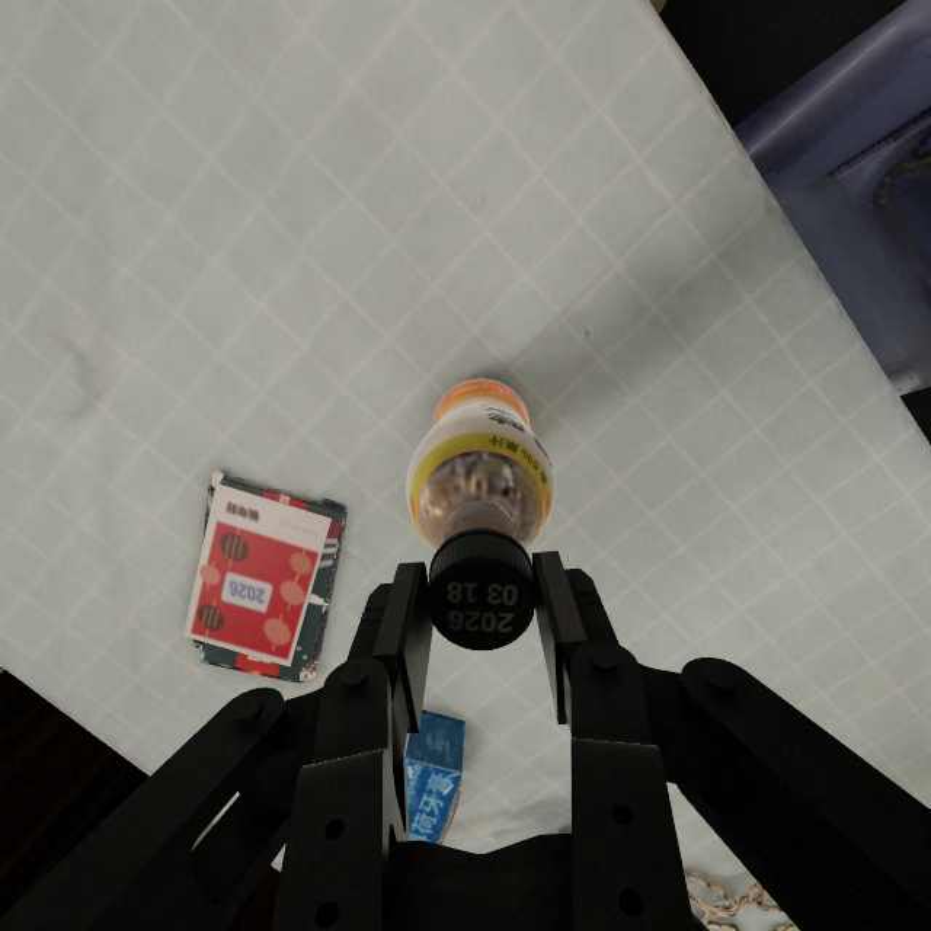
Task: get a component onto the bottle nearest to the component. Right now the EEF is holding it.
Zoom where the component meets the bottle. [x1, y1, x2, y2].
[370, 450, 570, 650]
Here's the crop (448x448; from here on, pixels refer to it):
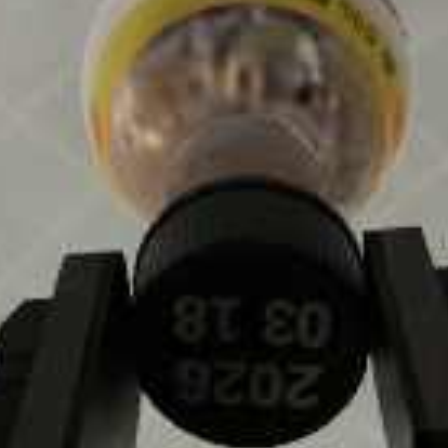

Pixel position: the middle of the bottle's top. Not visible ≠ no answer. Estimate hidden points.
(246, 234)

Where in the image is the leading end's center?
(249, 278)

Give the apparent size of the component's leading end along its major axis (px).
231 px

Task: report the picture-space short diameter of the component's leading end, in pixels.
203 px

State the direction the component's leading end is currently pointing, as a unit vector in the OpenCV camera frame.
[0.03, -0.31, 0.95]

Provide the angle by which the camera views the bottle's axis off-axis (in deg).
28 degrees

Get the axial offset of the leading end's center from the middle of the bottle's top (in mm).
18.5 mm

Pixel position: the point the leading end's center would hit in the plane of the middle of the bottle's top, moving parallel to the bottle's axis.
(249, 214)

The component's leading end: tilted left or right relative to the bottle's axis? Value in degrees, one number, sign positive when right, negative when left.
0

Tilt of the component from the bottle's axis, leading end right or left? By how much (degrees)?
0 degrees

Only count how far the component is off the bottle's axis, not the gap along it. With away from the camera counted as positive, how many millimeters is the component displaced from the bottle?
-3.2 mm

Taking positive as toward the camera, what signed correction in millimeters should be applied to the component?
-3.2 mm

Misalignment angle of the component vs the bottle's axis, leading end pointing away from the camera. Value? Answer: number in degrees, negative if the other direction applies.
-1

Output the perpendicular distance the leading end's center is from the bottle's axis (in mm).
3.2 mm
